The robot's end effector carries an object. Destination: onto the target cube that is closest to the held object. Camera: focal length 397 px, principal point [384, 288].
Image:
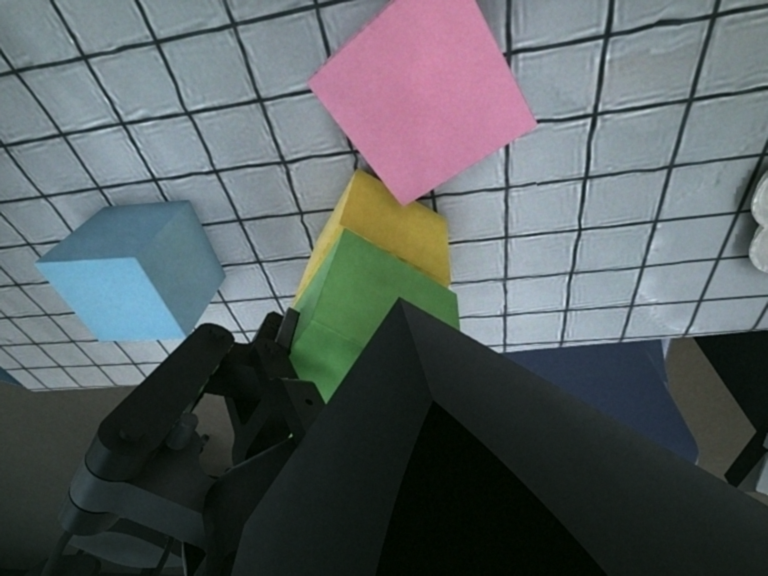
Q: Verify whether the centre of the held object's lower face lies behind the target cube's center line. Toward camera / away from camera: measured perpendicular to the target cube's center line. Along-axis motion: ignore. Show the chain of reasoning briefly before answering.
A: Leading end at [368, 305], target cube at [367, 296]
Gap along the axis ≈ 11.4 mm
Pushed straight on, it lands at [370, 291]
Its miss has a component of 5.5 px toward the viewer
Scale that way ≈ 1.28 px/mm
Offset = 5.5 / 1.28 = 4.3 mm
Final answer: No
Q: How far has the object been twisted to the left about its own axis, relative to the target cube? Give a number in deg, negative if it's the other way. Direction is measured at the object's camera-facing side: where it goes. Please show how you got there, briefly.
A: Across its leading end, its midline runs from [313, 275] to [419, 332]
Matched to the target cube, that would run from [312, 276] to [420, 331]
So it's rolled about 2° to the right
Final answer: -2
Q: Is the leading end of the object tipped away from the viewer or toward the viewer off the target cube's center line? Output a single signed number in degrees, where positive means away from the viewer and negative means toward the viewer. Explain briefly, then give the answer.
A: If it were straight, the object would be seen about 43° from end-on
It's seen about 38° from end-on
Its tail end leans 43 - 38 = 5° toward the viewer, so its leading end points away from the viewer
Final answer: 5
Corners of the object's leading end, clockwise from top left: [345, 226], [457, 292], [386, 366], [287, 316]
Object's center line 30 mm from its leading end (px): [361, 341]
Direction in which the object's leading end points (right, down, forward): [0.09, -0.58, 0.81]
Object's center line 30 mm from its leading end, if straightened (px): [361, 345]
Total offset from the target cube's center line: 4.6 mm
